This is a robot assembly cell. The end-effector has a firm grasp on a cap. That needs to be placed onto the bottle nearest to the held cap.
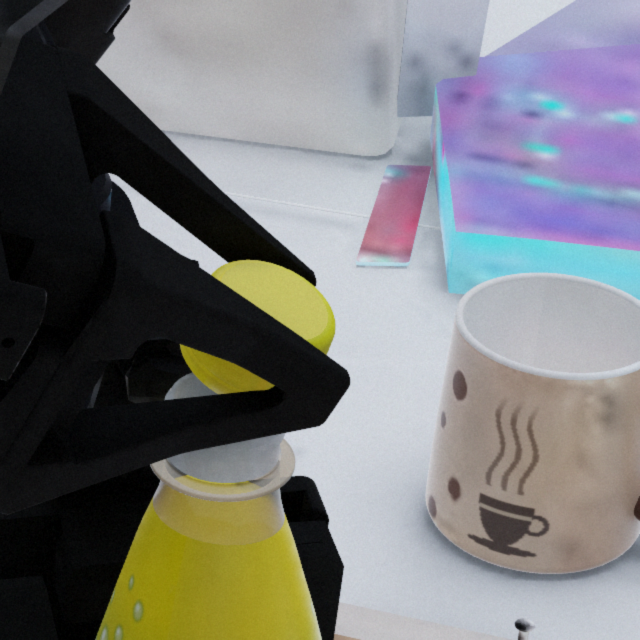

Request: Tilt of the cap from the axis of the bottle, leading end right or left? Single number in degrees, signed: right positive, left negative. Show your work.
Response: Leading end at x=245, y=361
10 mm back along its center line: x=261, y=328
If it were straight, that would be at x=248, y=321
The difference has a component of 13.6 px right
At about 4.63 px/mm, that's 13.6 / 4.63 = 2.9 mm
Its upper end leans asin(2.9 / 10) = 17° that way, so its leading end points left
Answer: -17

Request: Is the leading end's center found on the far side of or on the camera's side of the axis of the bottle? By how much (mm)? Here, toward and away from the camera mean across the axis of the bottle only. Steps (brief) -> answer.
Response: Leading end at x=245, y=361, bottle at x=226, y=396
Gap along the axis ≈ 6.5 mm
Pushed straight on, it lands at x=243, y=387
Its miss has a component of 10.4 px away from the camera
Scale that way ≈ 2.37 px/mm
Offset = 10.4 / 2.37 = 4.4 mm
Answer: far side, 4.4 mm

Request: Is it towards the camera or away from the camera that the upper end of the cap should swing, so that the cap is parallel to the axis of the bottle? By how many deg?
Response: away, 9°

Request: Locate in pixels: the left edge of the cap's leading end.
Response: x=178, y=340

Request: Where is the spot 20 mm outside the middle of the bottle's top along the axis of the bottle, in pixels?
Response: x=231, y=316

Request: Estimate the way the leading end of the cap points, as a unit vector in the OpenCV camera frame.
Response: [-0.36, 0.73, 0.58]
